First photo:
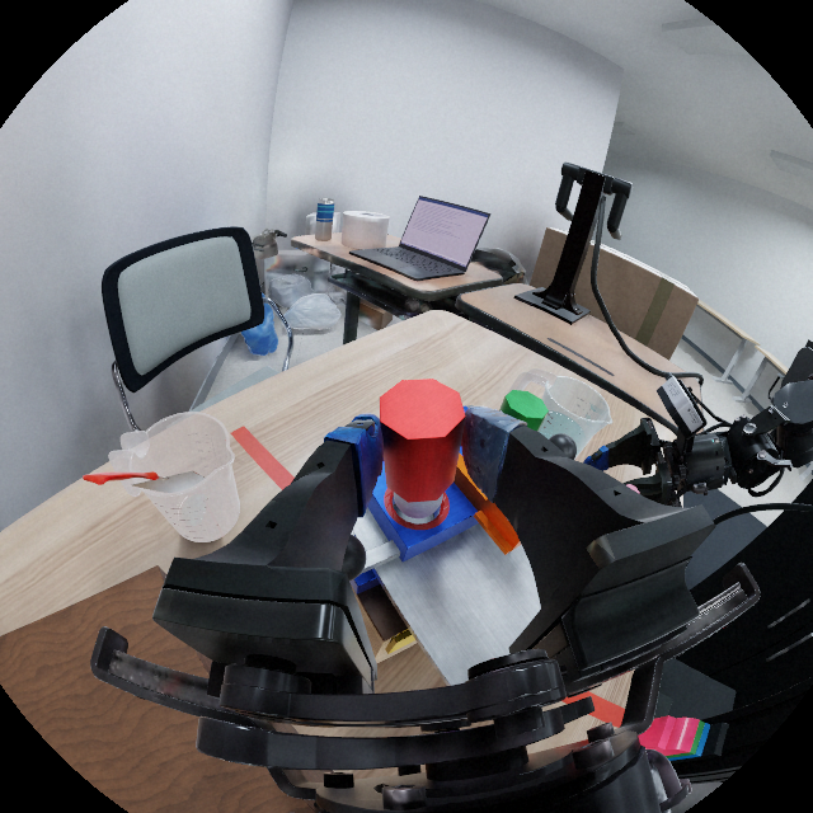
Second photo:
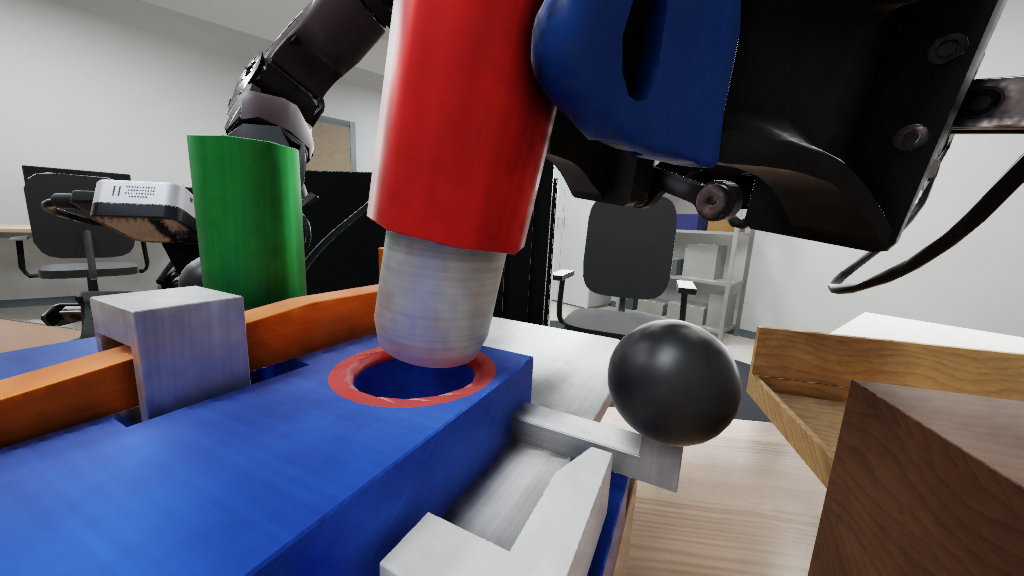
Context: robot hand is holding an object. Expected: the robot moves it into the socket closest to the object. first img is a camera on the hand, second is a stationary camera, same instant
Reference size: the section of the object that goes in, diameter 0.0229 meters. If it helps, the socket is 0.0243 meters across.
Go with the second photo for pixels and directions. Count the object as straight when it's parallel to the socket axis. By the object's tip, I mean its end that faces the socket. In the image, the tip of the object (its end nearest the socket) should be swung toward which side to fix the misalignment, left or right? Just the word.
right

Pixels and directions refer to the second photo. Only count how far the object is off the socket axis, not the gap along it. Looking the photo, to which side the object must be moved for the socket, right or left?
Left

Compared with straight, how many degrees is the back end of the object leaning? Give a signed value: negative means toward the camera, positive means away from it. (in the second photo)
-7°

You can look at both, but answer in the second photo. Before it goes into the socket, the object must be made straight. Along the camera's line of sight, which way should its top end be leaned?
Away from the camera
